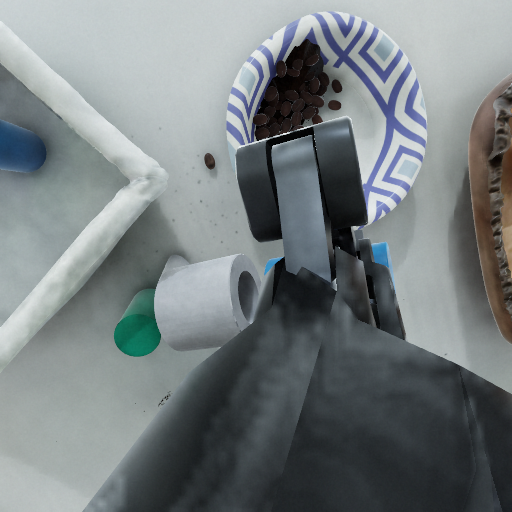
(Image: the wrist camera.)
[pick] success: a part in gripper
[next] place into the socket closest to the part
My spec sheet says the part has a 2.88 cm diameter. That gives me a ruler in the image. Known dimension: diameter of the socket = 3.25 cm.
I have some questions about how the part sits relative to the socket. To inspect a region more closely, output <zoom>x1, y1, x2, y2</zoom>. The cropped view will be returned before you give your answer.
<zoom>150, 150, 460, 460</zoom>
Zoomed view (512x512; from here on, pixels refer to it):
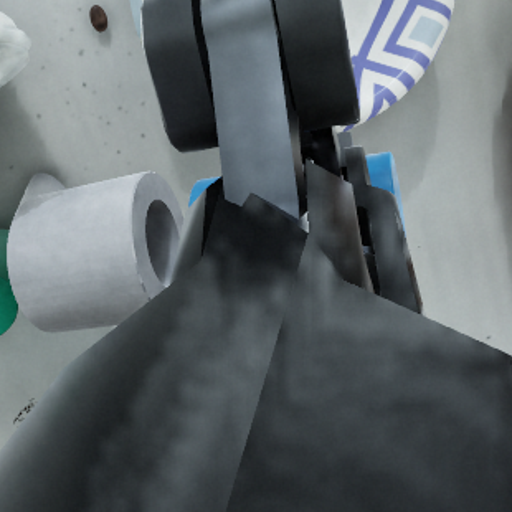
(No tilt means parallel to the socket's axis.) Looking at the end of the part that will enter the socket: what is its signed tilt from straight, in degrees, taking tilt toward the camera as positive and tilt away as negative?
-5°
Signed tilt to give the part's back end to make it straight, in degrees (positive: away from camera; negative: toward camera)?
+5°
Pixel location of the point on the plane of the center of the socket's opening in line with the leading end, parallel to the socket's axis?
(150, 232)
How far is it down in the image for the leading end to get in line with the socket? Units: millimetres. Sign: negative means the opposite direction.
4.6
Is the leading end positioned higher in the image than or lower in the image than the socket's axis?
higher
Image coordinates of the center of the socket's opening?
(164, 243)
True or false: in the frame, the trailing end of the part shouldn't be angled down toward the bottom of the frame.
True
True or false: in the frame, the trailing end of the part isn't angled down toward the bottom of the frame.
False
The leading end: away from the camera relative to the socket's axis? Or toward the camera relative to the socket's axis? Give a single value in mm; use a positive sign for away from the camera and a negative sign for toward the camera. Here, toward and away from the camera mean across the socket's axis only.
-11.7
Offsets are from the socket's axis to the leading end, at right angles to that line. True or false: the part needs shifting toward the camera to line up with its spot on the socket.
False
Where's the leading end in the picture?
(206, 222)
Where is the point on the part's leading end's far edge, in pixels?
(221, 220)
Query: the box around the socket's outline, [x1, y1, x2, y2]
[145, 199, 181, 288]
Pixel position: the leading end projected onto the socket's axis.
(218, 233)
